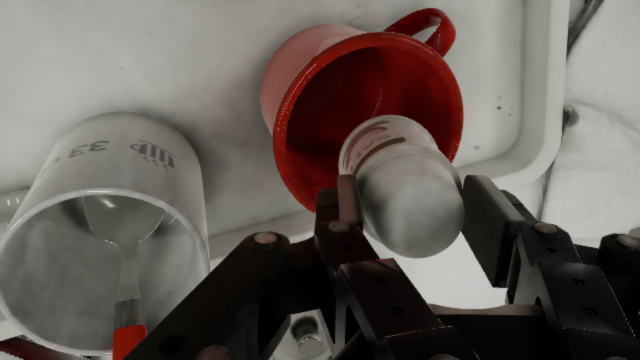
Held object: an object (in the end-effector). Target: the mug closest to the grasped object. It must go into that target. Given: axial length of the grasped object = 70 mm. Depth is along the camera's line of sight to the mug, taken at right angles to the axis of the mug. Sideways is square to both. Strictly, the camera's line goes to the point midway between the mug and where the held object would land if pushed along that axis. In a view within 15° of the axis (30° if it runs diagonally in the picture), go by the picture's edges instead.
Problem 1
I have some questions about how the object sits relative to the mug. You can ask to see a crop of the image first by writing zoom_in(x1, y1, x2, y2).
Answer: zoom_in(220, 20, 550, 350)
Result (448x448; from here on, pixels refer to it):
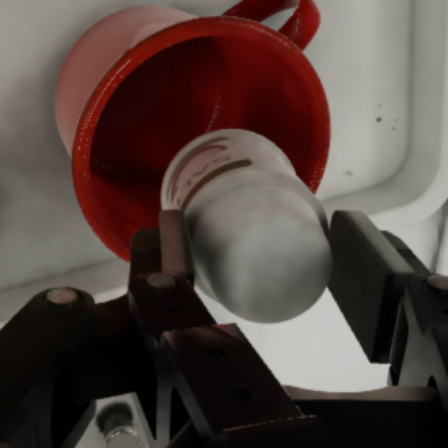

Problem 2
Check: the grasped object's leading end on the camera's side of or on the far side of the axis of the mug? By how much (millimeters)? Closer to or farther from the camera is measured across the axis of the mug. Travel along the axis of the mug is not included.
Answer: far side, 10.5 mm

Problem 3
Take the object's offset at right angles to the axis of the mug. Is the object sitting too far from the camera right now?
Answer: Yes

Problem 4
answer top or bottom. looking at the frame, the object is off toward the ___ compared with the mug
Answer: bottom

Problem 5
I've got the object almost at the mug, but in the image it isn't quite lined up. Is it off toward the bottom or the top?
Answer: bottom

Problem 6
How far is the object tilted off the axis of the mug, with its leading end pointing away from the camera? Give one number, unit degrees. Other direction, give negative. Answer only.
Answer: 17
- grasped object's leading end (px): (229, 196)
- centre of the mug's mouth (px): (209, 160)
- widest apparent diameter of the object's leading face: 137 px
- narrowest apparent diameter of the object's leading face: 131 px
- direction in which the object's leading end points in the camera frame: [-0.01, -0.27, 0.96]
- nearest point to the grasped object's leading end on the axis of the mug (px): (217, 168)
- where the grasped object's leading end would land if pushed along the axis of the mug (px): (220, 188)
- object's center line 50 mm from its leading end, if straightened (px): (303, 267)
